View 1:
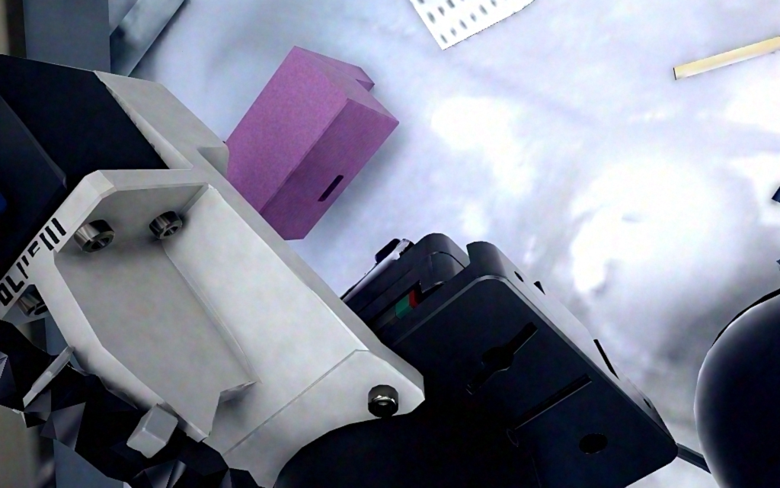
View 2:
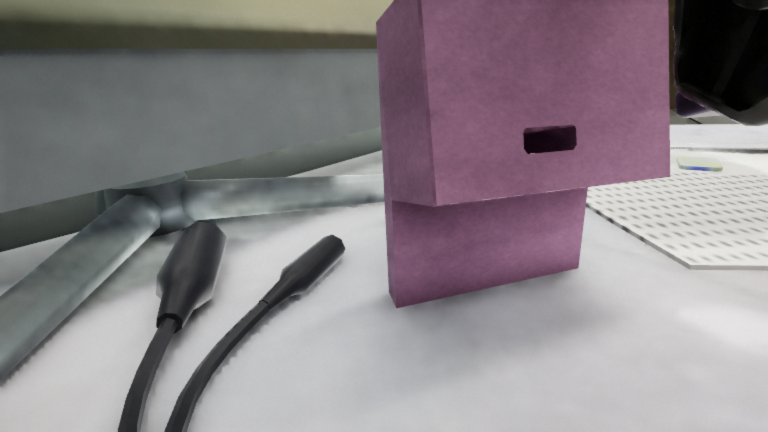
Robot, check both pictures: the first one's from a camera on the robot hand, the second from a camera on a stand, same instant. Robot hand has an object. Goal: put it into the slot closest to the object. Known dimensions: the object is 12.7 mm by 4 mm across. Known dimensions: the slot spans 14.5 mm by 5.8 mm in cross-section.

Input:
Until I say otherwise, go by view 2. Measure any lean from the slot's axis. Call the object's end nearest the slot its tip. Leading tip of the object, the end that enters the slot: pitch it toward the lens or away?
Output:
Toward the lens

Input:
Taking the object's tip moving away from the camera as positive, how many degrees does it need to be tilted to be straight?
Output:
-7°

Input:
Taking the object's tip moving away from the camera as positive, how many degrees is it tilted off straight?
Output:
7°

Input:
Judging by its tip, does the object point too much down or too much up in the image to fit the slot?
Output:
down

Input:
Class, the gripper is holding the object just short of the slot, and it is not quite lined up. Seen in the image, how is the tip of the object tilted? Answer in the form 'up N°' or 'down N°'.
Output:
down 7°

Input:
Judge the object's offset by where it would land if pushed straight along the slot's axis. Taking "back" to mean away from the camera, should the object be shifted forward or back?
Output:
forward

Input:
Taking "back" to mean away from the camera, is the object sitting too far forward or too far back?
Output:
too far back

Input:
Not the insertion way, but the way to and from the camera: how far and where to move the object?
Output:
0.9 mm closer to the camera

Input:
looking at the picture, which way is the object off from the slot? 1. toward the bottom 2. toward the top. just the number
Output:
2
